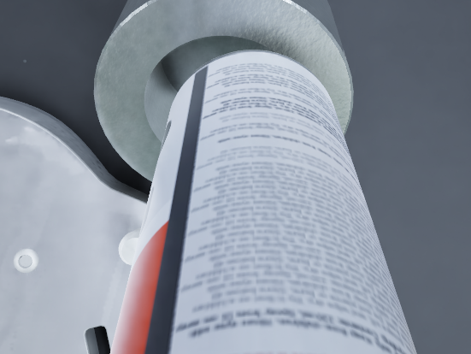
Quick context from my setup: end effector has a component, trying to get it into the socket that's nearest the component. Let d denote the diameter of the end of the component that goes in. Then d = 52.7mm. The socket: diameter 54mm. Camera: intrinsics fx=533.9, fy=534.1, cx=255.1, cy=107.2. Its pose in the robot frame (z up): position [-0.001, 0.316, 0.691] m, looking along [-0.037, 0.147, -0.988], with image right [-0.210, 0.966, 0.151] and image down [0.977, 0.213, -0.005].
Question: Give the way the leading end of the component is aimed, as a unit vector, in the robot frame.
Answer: [-0.48, 0.01, -0.88]

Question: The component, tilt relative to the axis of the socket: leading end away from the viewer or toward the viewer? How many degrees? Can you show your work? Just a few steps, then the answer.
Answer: Leading end at [252, 124]
50 mm back along its center line: [256, 228]
If it were straight, that would be at [252, 243]
The difference has a component of 14.5 px toward the viewer
At about 2.94 px/mm, that's 14.5 / 2.94 = 4.9 mm
Its tail end leans asin(4.9 / 50) = 6° that way, so its leading end points away from the viewer
Answer: 6° away

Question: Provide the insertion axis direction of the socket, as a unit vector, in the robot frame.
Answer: [-0.57, 0.00, -0.82]

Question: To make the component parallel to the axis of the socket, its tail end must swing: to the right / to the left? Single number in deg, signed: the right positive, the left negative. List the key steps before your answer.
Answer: Leading end at [252, 124]
50 mm back along its center line: [256, 228]
If it were straight, that would be at [252, 243]
The difference has a component of 2.8 px to the right
At about 4.17 px/mm, that's 2.8 / 4.17 = 0.7 mm
Its tail end leans asin(0.7 / 50) = 1° that way, so its leading end points to the left
Answer: -1

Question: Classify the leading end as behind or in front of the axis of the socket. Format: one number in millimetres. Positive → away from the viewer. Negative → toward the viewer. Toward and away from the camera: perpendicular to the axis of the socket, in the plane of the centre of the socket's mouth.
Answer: -1.8

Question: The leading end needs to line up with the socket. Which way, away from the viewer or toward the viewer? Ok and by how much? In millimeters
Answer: 1.8 mm away

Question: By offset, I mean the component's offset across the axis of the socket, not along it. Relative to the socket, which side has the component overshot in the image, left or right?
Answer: Right

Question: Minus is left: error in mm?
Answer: 9.4 mm
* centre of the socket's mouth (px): [224, 107]
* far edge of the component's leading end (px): [248, 190]
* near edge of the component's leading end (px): [256, 48]
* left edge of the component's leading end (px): [171, 122]
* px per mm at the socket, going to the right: 2.9
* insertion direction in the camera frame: [-0.01, -0.55, 0.84]
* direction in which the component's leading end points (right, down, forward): [-0.02, -0.47, 0.88]
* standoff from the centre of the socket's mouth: 11.7 mm
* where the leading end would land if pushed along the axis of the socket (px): [252, 104]
